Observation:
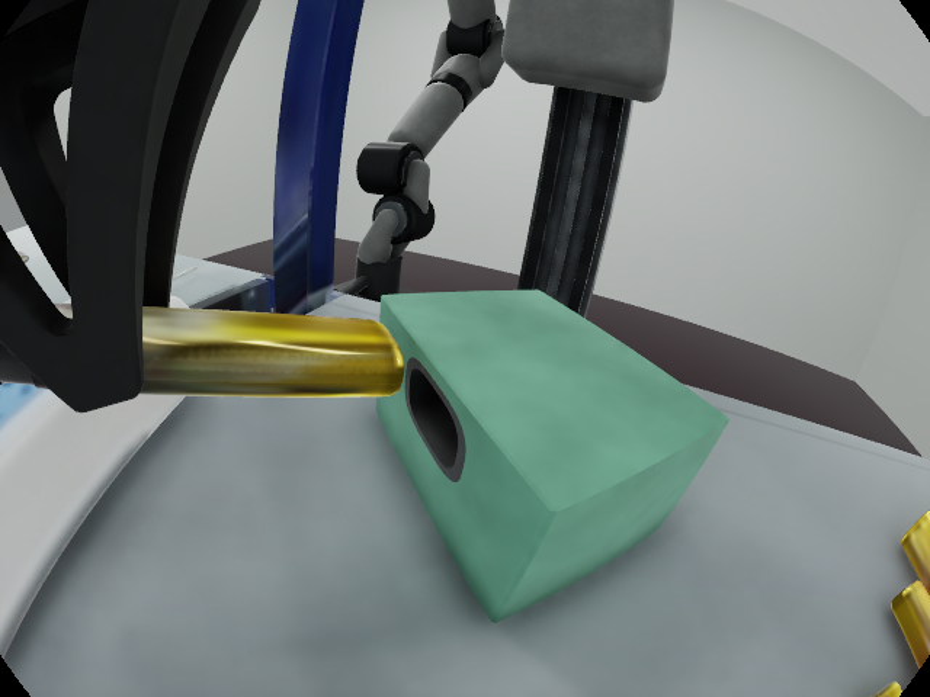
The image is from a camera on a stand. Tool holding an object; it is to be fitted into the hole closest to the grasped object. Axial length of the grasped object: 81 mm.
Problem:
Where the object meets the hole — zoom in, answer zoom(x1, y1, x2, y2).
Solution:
zoom(20, 80, 480, 540)
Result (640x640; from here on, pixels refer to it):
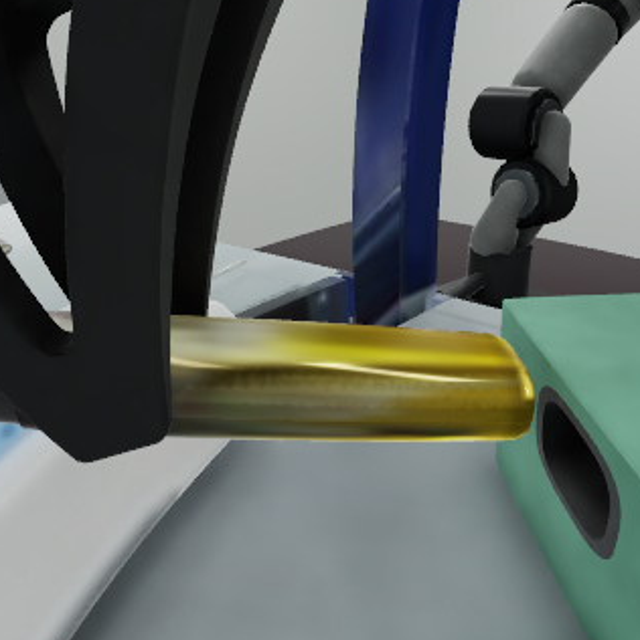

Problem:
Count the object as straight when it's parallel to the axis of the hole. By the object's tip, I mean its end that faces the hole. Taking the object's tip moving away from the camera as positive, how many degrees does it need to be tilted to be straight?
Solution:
-5.7°

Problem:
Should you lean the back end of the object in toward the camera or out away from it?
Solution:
away
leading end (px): [514, 383]
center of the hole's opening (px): [571, 467]
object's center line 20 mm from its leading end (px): [380, 379]
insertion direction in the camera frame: [0.88, -0.10, 0.47]
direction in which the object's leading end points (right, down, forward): [0.84, 0.04, 0.54]
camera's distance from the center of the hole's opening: 8.2 cm
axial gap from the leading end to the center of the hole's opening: 6.8 mm
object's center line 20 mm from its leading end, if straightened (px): [380, 398]
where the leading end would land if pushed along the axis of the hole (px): [556, 378]
